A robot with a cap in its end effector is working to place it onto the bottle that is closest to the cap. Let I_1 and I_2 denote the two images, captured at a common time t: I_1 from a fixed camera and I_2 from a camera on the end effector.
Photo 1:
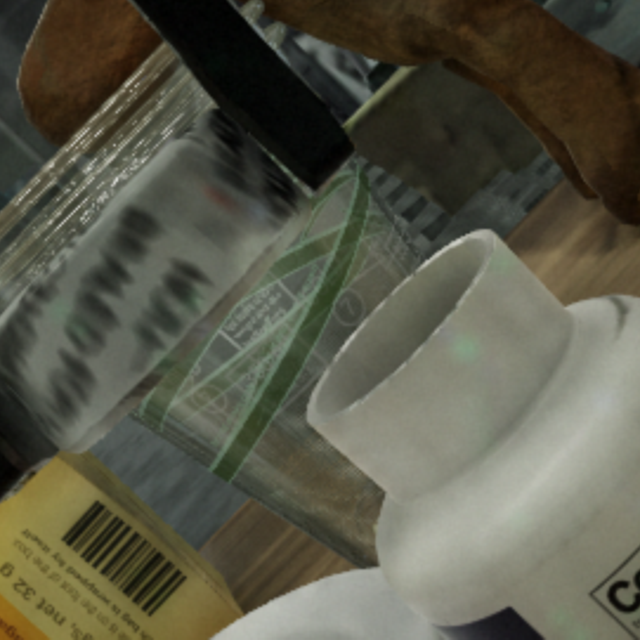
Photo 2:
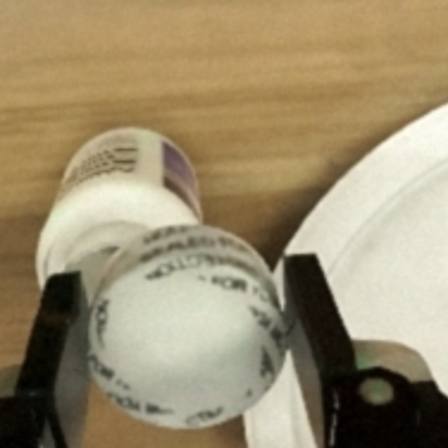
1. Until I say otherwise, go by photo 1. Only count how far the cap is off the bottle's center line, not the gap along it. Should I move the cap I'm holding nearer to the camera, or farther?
I should move it farther.
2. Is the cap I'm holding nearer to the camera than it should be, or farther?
It's nearer than it should be.
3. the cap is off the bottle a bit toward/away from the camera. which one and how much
toward, 6.2 mm
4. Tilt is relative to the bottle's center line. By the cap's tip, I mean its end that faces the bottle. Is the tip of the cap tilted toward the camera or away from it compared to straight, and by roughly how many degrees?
Toward the camera, 5°
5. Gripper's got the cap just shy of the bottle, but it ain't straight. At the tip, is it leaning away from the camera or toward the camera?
Toward
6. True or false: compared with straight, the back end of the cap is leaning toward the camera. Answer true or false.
false
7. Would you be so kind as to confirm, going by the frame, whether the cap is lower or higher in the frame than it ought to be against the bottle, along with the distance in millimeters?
Lower, 16.7 mm
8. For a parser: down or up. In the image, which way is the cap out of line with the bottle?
down
